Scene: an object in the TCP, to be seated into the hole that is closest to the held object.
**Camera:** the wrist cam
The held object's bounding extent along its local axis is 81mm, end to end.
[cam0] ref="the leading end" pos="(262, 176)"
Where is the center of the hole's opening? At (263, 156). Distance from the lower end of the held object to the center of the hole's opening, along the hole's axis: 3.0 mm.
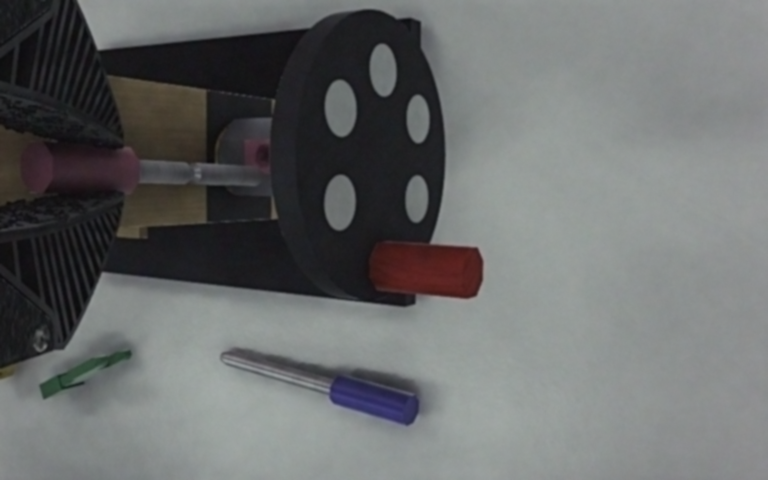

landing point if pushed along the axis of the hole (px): (268, 176)

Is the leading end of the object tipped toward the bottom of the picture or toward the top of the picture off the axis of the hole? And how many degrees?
down, 1 degree

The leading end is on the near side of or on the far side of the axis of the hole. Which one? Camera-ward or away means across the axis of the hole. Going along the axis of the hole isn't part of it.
near side

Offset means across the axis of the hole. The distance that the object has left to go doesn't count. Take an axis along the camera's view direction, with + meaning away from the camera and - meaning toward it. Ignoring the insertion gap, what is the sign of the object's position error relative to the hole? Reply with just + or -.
-
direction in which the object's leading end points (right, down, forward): [0.51, -0.04, 0.86]
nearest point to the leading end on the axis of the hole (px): (257, 156)
